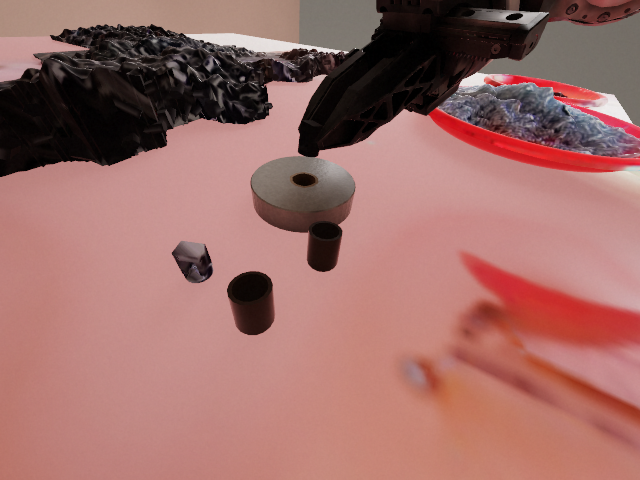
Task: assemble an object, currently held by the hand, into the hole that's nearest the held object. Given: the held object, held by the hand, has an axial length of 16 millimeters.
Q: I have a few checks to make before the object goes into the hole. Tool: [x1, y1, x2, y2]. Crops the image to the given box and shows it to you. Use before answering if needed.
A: [260, 110, 360, 210]
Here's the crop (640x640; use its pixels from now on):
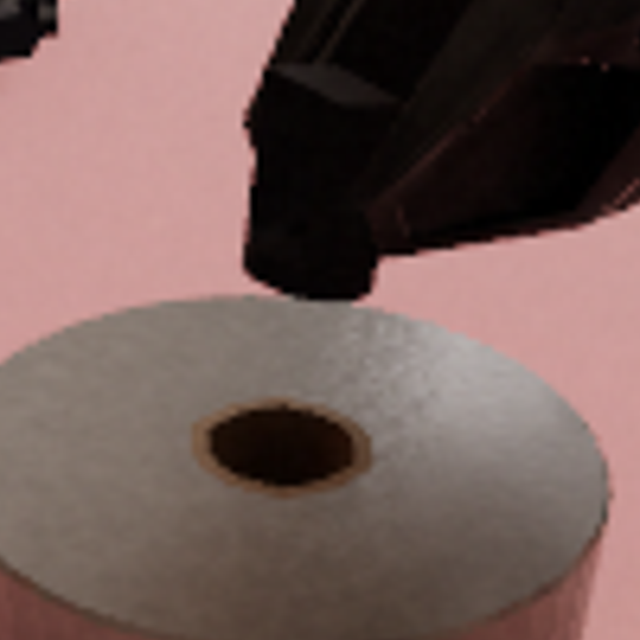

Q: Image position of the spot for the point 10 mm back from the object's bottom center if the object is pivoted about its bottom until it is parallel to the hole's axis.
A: (311, 164)

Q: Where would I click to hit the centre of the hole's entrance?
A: (281, 445)

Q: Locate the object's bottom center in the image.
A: (306, 281)

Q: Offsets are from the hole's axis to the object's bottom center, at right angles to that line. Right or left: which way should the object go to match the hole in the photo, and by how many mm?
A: Left, 1.7 mm

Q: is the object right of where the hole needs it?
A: yes

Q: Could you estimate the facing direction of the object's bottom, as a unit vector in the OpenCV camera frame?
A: [-0.18, 0.76, 0.62]

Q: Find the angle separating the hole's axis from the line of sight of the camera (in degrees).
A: 59

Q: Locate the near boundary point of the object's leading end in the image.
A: (307, 306)

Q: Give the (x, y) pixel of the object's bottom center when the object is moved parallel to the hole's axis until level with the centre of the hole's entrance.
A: (300, 437)
